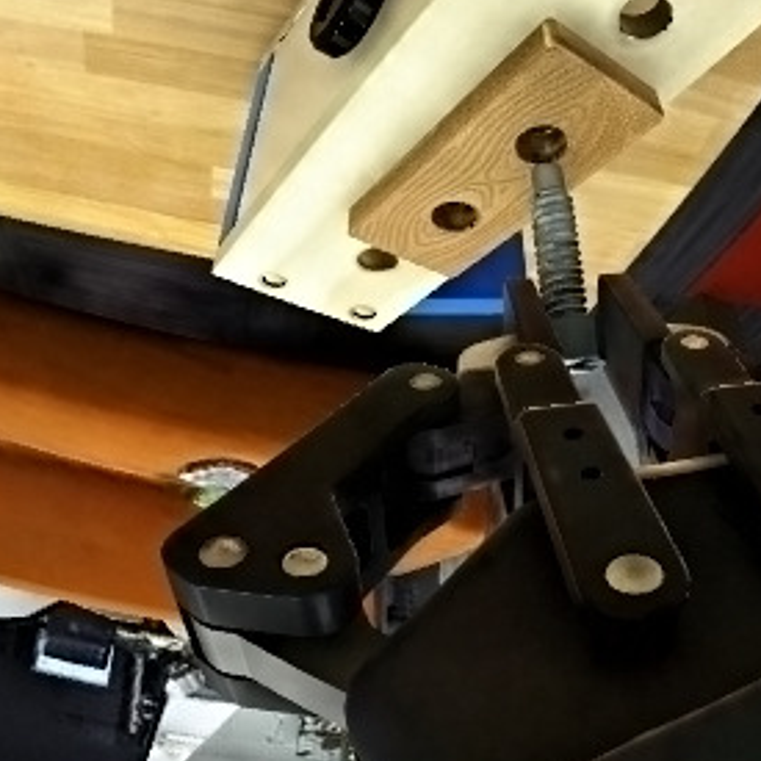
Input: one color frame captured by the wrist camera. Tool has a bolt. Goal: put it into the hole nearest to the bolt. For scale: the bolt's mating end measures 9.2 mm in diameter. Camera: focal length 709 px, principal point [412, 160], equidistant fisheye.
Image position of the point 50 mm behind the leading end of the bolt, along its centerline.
[570, 358]
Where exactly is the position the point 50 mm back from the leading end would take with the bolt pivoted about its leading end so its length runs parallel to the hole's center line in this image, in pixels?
[570, 340]
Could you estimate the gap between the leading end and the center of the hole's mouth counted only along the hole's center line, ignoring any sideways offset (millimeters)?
2.5 mm
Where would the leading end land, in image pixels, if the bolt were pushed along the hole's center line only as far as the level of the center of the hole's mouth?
[545, 162]
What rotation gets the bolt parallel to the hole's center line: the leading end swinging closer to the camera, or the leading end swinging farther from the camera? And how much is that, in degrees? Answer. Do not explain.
Farther, 13 deg
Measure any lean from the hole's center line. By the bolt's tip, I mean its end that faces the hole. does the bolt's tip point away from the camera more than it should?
no
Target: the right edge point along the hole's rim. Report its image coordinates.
[567, 140]
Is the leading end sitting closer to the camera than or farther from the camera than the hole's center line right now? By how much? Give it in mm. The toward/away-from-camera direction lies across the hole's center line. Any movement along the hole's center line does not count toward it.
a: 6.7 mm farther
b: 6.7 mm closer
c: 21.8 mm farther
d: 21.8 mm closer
a
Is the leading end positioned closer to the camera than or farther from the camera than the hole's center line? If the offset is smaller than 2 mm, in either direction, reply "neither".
Farther
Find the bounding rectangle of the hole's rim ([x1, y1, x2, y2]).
[515, 126, 567, 162]
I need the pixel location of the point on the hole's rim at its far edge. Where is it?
[544, 162]
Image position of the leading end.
[546, 169]
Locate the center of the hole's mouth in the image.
[541, 144]
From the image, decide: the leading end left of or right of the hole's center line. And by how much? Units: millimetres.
Right, 0.3 mm
